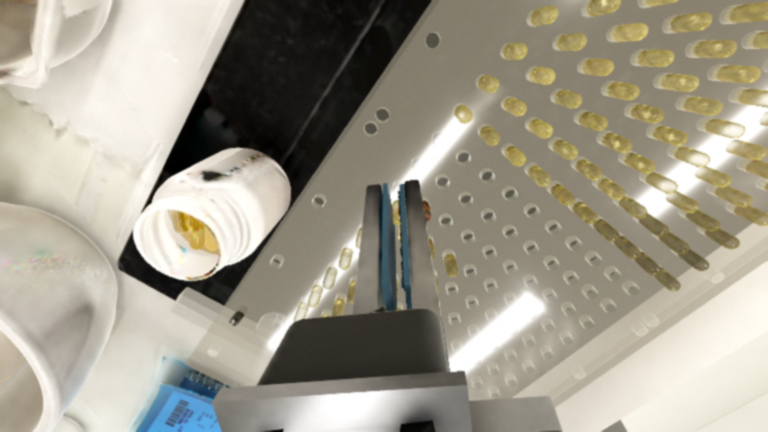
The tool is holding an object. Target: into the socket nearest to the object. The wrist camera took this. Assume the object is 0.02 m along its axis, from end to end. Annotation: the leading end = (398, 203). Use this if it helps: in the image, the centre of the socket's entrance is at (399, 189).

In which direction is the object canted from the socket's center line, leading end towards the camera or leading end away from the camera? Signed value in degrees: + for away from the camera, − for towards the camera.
+2

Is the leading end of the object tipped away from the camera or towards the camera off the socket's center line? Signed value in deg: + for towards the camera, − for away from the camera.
-2

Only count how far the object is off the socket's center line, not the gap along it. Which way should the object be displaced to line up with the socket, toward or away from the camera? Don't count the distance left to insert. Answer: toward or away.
toward

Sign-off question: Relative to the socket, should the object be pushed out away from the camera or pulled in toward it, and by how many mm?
In toward the camera, 2.4 mm
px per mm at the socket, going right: 2.0
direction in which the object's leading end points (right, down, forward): [0.05, -0.40, 0.92]
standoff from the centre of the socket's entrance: 12.9 mm
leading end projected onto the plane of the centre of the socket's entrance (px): (398, 193)
